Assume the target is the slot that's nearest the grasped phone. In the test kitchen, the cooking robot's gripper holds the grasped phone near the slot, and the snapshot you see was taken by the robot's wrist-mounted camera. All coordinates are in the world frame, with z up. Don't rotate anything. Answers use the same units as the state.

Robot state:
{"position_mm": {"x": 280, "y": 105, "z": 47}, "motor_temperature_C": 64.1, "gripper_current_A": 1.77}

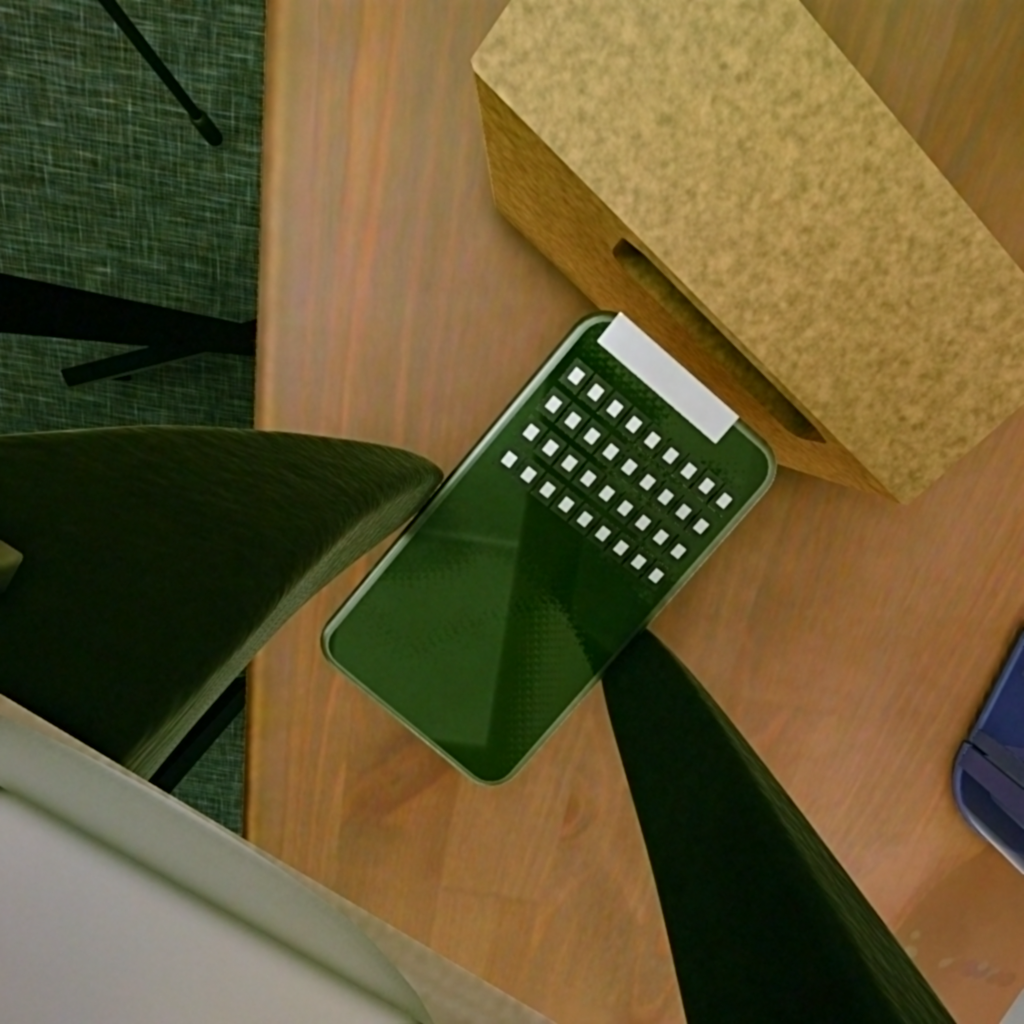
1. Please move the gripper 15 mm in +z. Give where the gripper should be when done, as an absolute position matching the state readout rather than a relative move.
{"x": 280, "y": 105, "z": 62}
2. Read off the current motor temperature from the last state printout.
64.1 C
